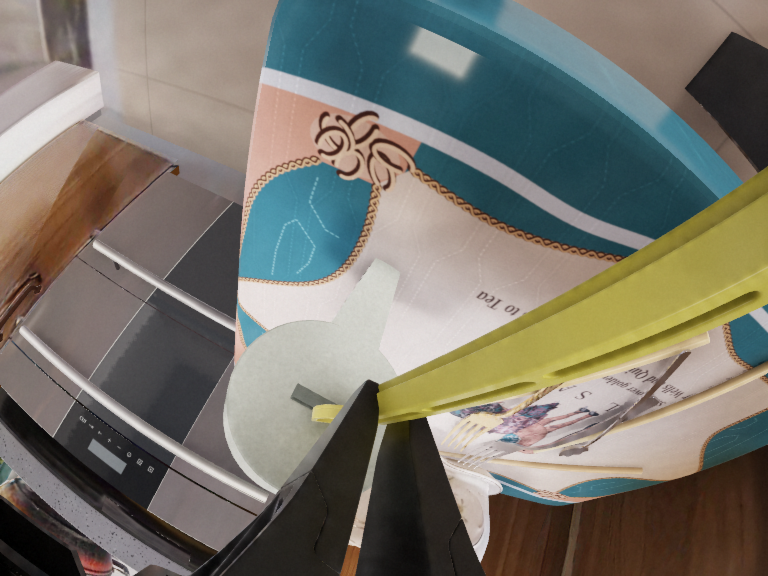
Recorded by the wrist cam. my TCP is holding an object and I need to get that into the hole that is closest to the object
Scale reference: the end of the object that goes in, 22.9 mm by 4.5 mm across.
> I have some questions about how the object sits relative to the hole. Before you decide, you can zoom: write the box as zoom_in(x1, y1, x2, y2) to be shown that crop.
zoom_in(230, 270, 480, 520)
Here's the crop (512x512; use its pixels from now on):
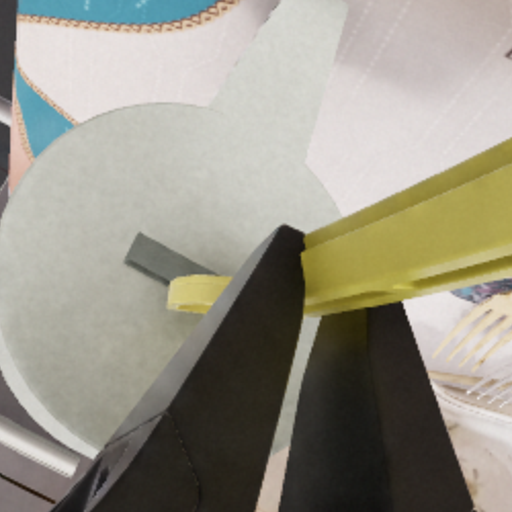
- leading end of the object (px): [221, 305]
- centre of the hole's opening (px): [190, 279]
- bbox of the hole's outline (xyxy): [122, 231, 256, 325]
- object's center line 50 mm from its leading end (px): [329, 274]
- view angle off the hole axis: 21 deg
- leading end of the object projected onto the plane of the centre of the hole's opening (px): [217, 308]
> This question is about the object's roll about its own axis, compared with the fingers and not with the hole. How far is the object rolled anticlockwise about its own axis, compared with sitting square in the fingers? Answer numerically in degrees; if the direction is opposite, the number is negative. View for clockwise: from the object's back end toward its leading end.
14
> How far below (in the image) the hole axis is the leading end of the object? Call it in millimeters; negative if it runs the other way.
4.9
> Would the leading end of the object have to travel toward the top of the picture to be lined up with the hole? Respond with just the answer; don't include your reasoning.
yes
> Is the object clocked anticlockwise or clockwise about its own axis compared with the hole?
anticlockwise
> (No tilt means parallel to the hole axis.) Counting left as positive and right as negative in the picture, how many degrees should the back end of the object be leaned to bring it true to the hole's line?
-2°
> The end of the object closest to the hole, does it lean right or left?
It leans right.
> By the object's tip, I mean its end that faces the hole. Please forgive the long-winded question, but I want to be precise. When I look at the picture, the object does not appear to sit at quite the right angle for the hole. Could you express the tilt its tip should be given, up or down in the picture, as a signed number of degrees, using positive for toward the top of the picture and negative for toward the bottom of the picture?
-6°
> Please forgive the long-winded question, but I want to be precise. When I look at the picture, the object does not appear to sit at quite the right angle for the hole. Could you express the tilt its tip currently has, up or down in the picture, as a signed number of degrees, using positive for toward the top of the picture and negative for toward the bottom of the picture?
+6°
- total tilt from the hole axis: 7 deg
